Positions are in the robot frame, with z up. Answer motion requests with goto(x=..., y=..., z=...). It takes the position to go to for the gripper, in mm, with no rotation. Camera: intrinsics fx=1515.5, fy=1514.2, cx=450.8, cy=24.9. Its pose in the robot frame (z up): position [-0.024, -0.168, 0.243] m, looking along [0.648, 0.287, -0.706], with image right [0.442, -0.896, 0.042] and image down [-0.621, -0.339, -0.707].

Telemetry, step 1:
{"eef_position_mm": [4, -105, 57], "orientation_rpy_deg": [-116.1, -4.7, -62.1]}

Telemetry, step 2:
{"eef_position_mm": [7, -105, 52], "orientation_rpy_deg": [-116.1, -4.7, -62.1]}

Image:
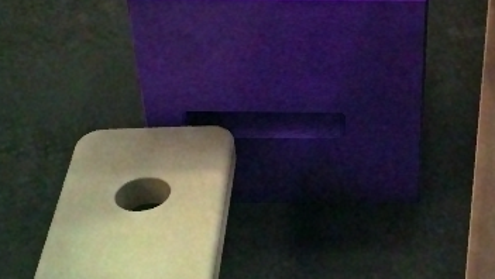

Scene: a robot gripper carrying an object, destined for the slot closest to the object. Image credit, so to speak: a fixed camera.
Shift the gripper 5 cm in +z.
goto(x=7, y=-105, z=102)

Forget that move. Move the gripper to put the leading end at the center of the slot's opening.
goto(x=17, y=-122, z=55)
